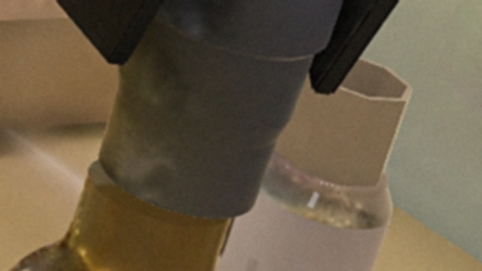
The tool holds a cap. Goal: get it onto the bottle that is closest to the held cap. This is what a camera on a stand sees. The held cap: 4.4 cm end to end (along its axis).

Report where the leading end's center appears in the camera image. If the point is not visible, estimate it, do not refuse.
(176,179)
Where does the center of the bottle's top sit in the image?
(160,190)
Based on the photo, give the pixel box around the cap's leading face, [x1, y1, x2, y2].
[97, 140, 255, 220]
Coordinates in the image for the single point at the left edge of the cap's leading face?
(98,154)
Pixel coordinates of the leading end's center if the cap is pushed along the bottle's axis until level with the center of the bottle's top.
(170,199)
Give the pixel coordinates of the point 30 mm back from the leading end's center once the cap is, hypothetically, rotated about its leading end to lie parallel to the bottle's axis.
(230,12)
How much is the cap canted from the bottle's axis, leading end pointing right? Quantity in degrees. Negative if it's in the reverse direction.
0
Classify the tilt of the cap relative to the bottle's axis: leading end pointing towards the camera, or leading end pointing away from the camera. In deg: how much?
Away, 2°
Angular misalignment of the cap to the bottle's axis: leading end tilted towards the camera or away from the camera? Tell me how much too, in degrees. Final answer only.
Away, 2°
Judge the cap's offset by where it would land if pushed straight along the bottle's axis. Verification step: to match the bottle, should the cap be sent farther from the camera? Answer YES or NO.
YES
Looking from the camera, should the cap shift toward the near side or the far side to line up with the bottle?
Far side
